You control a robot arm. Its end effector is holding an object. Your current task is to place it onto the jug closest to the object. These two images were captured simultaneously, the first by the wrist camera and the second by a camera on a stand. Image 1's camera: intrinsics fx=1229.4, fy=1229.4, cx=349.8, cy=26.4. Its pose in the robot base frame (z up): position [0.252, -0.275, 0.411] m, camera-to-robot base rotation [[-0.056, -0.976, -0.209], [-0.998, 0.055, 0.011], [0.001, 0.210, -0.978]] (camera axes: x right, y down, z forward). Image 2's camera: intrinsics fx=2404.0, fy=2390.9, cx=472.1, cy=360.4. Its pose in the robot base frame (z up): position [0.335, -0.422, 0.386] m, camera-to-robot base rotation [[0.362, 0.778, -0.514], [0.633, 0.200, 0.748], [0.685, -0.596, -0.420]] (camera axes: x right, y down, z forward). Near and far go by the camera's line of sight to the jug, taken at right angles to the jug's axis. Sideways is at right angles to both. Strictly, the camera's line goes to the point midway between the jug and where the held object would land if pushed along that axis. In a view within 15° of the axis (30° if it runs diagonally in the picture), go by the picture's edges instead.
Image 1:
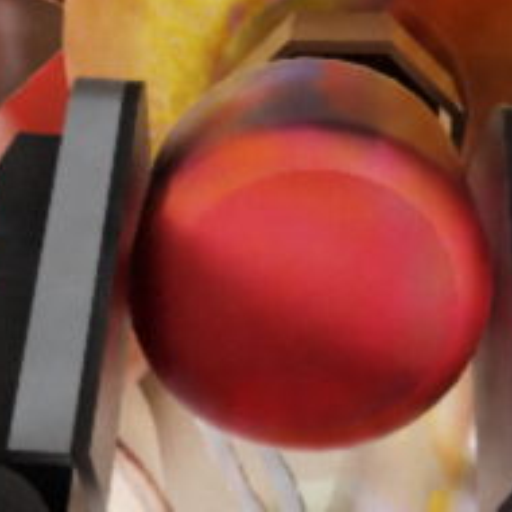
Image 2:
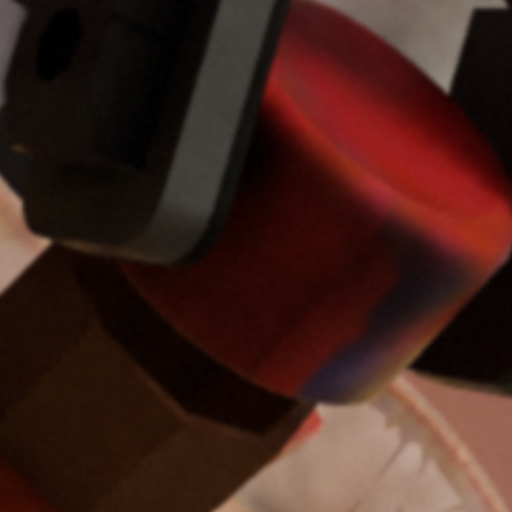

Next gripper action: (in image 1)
Tilt the object's back end 4 degrees left and 4 degrees toward the camera, pivoting on its leading end. Shift the object 3.3 mm right and 4.2 mm toward the camera. Then guide it straight on.
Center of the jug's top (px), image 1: (339, 160)
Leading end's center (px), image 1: (307, 206)
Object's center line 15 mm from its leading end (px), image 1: (311, 269)
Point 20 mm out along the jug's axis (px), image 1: (338, 224)
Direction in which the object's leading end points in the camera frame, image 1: [-0.06, -0.29, 0.96]
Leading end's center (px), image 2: (238, 272)
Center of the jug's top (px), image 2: (193, 320)
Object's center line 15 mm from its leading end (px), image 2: (332, 160)
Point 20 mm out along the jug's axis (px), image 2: (335, 186)
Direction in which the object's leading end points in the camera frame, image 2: [-0.62, 0.67, 0.42]
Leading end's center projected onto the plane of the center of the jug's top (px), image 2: (210, 298)
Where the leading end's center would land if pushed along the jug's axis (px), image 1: (308, 193)
